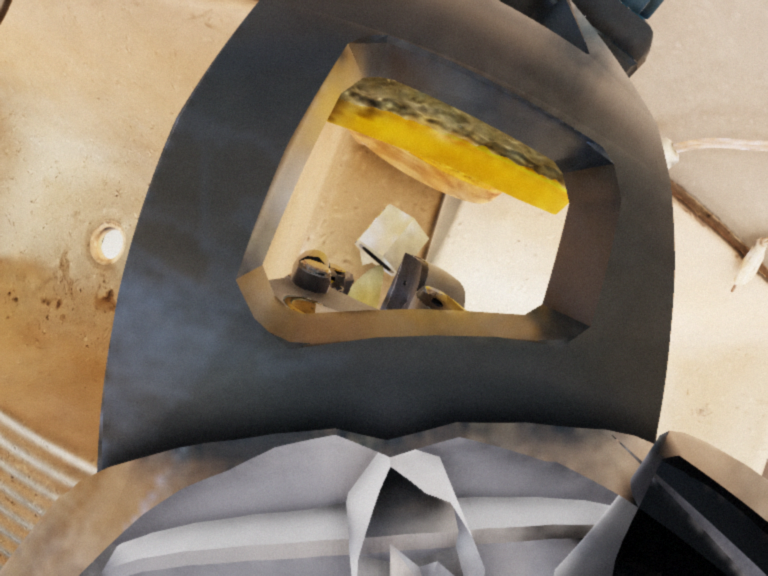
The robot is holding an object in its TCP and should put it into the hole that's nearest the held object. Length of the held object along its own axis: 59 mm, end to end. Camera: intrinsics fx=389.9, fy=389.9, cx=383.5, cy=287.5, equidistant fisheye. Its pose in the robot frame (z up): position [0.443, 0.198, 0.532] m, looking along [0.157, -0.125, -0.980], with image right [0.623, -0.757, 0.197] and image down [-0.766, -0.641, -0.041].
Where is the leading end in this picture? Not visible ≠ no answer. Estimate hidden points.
[381, 265]

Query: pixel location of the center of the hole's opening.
[376, 258]

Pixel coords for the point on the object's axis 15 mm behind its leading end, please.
[366, 290]

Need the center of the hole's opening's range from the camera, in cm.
18.8 cm

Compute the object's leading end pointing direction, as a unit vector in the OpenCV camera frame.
[0.46, -0.83, 0.32]

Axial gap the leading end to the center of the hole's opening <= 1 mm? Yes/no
yes

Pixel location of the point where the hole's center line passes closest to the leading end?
[375, 259]

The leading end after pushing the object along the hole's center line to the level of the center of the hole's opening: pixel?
[381, 264]

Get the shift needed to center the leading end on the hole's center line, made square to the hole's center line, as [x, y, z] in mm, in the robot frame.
[0.0, 3.9, 1.4]

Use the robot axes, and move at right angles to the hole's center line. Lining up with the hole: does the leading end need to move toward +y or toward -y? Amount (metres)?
+y, 0.004 m

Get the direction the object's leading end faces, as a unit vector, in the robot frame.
[0.97, 0.14, -0.19]

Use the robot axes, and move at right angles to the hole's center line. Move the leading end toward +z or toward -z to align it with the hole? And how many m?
Hard to tell from this view: probably between 0.006 m -z and 0.004 m +z. I'd look again from closer, or from another side.

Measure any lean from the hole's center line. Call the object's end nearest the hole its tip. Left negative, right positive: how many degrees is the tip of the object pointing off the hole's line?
-8.9°

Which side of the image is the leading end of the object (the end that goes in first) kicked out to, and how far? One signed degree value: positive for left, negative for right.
8.9°

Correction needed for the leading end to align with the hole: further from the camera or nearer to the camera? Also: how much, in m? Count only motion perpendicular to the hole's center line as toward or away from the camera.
Can't tell exactly from this view: somewhere between 0.007 m nearer and 0.004 m further. I'd look again from closer, or from another side.

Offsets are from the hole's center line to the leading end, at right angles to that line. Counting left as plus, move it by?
4 mm

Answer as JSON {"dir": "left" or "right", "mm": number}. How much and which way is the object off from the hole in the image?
{"dir": "right", "mm": 4}

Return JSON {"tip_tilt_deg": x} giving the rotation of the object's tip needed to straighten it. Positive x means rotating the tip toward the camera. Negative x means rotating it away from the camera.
{"tip_tilt_deg": 10.4}

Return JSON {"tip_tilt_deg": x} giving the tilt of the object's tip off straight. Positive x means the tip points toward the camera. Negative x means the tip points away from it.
{"tip_tilt_deg": -10.4}
